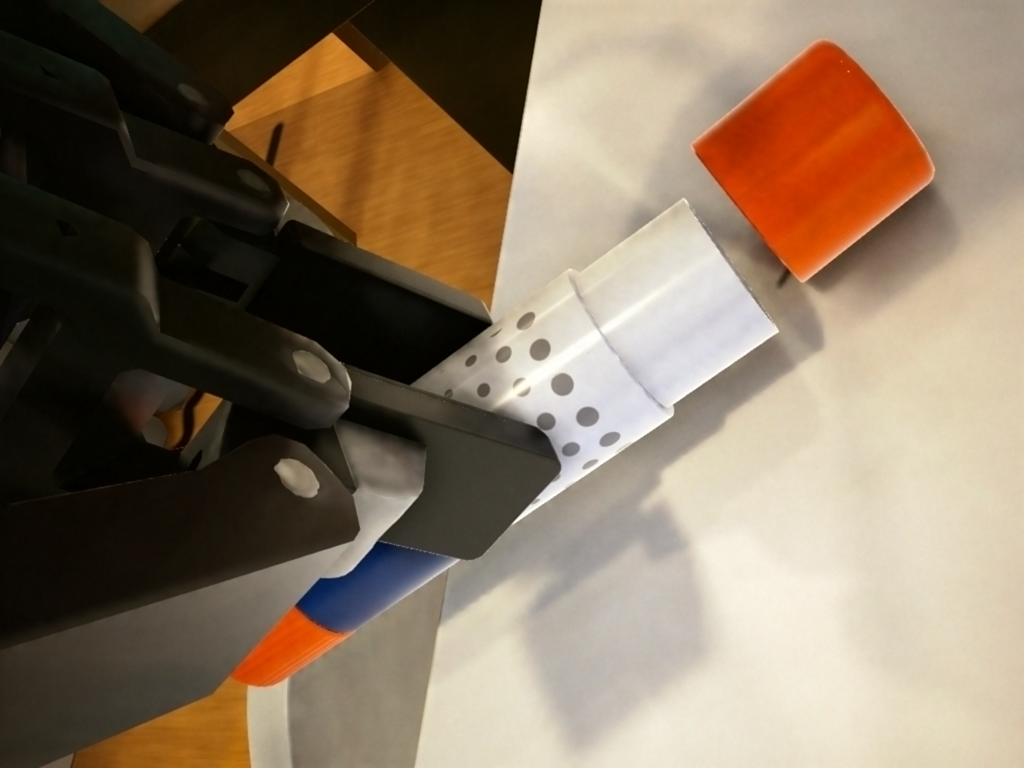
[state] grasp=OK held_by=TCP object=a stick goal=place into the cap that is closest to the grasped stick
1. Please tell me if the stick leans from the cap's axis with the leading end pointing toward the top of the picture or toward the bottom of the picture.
down

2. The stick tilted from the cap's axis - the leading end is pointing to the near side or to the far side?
far side

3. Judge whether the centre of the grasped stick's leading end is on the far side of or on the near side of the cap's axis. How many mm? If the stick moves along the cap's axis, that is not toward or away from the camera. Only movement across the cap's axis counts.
Hard to tell from this view: probably between 21.0 mm to the near side and 1.0 mm to the far side. I'd look again from closer, or from another side.
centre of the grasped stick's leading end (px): [731, 264]
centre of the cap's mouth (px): [745, 214]
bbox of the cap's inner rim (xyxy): [694, 151, 797, 277]
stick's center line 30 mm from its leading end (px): [563, 382]
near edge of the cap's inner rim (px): [743, 214]
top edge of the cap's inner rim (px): [694, 150]
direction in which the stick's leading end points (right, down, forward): [0.79, -0.56, -0.24]
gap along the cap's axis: 5.7 mm
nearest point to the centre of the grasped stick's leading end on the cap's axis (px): [715, 238]
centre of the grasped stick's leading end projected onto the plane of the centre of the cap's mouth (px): [763, 238]
